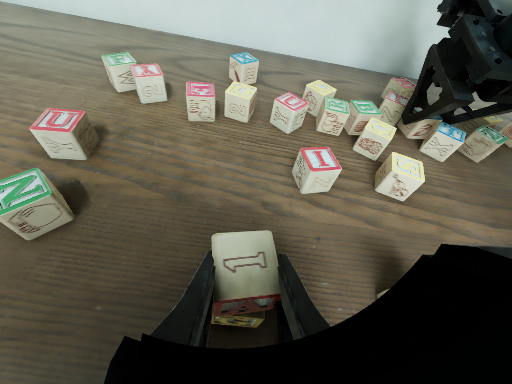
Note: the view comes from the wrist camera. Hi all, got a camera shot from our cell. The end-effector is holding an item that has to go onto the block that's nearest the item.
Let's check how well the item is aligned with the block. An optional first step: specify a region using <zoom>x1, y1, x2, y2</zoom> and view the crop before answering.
<zoom>190, 240, 300, 350</zoom>
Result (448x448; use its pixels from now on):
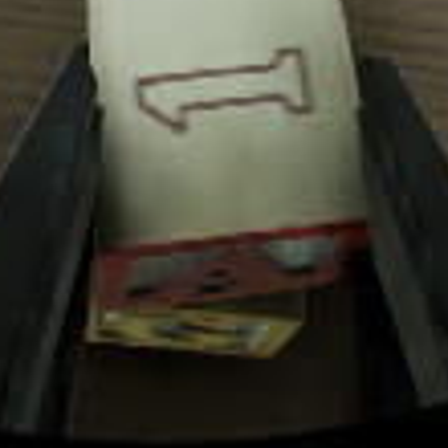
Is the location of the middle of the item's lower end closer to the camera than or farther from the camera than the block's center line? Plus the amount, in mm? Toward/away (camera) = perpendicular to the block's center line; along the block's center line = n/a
Farther, 0.7 mm
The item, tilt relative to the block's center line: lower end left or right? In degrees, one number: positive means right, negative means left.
0
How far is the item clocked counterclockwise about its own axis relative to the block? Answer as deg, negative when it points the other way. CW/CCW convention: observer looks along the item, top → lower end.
12
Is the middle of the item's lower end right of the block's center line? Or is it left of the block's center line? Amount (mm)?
Right, 0.2 mm
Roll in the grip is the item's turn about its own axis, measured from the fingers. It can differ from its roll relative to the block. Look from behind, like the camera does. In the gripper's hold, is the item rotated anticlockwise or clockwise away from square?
It's rotated anticlockwise by 9 degrees.
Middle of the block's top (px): (200, 183)
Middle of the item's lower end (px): (205, 174)
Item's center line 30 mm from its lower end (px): (231, 87)
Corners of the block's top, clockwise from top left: (112, 62), (310, 86), (302, 323), (69, 299)
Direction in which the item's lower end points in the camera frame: [-0.15, 0.62, 0.77]
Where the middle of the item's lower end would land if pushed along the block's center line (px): (203, 179)
